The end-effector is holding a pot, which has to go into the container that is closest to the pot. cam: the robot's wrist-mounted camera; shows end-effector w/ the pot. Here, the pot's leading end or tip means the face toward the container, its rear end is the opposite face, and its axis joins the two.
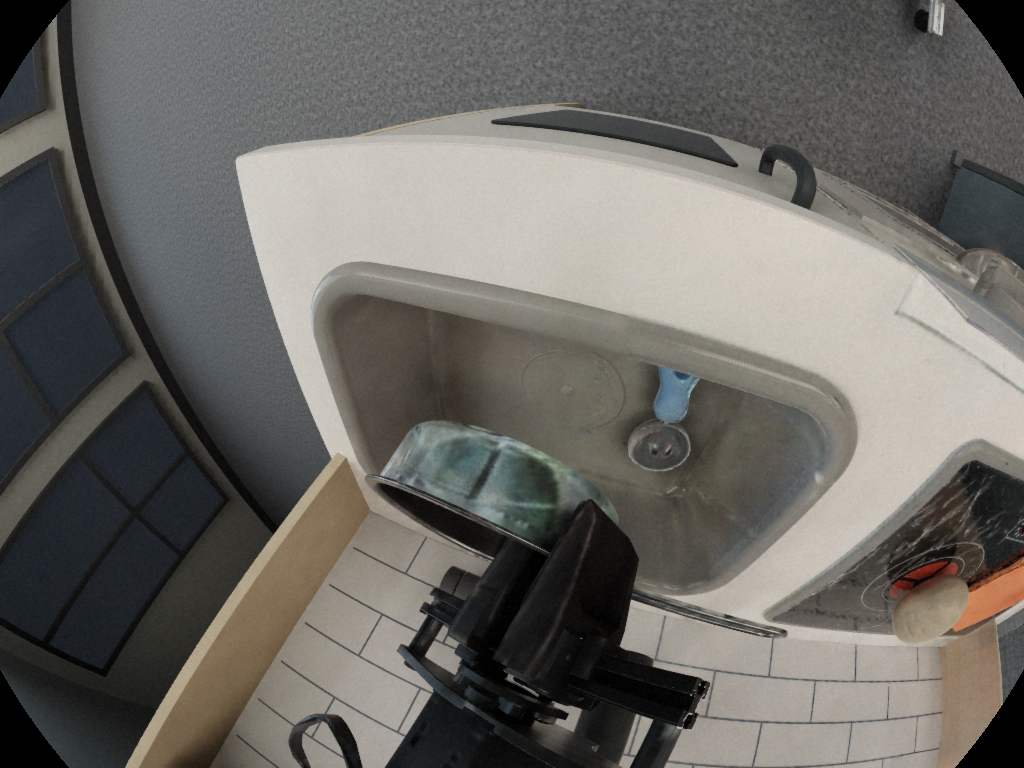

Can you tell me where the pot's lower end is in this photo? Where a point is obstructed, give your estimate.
[513, 479]

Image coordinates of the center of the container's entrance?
[540, 481]

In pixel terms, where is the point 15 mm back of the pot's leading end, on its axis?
[497, 513]

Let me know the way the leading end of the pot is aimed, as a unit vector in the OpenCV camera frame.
[0.41, -0.78, 0.48]

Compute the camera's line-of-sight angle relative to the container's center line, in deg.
56

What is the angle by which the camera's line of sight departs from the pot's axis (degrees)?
73

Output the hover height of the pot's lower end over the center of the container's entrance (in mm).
19.7

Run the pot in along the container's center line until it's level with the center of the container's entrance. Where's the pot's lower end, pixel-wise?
[530, 444]

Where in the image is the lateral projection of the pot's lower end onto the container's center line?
[526, 516]

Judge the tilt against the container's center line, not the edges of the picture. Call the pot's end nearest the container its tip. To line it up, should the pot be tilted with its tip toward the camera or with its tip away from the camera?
Tilt it 16° with its tip away from the camera.

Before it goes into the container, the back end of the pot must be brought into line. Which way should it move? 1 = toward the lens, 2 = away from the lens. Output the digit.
1

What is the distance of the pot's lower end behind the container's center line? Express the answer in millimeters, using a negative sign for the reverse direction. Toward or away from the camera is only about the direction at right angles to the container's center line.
-23.5

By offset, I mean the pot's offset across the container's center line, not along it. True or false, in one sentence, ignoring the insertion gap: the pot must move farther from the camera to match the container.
True, it must move farther from the camera.
